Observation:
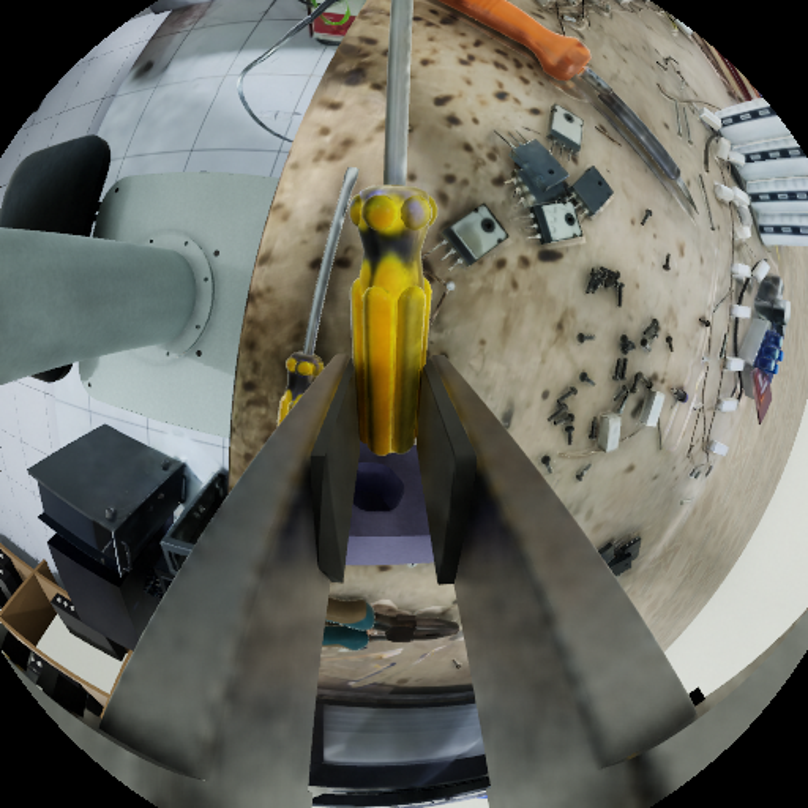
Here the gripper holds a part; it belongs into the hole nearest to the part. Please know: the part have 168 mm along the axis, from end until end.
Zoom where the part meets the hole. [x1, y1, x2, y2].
[250, 160, 640, 550]
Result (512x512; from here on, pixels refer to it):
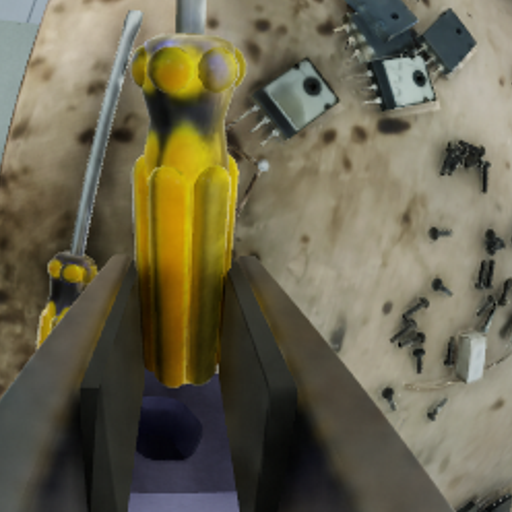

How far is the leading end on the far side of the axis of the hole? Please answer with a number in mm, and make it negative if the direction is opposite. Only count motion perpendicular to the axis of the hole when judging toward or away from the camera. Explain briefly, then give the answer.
Leading end at x=182, y=366, hole at x=162, y=426
Gap along the axis ≈ 10.8 mm
Pushed straight in, it lands at x=172, y=396
Its miss has a component of 31.6 px away from the camera
Scale that way ≈ 3.06 px/mm
Offset = 31.6 / 3.06 = 10.3 mm
Answer: 10.3

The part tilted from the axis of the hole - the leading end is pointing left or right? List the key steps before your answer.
Leading end at x=182, y=366
50 mm back along its center line: x=185, y=153
If it were straight, that would be at x=249, y=162
The difference has a component of 63.1 px left
At about 5.76 px/mm, that's 63.1 / 5.76 = 11.0 mm
Its back end leans asin(11.0 / 50) = 13° that way, so its leading end points right
Answer: right

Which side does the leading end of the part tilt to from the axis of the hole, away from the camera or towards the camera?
away
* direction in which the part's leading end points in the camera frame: [-0.04, 0.79, 0.61]
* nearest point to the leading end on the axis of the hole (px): x=172, y=397
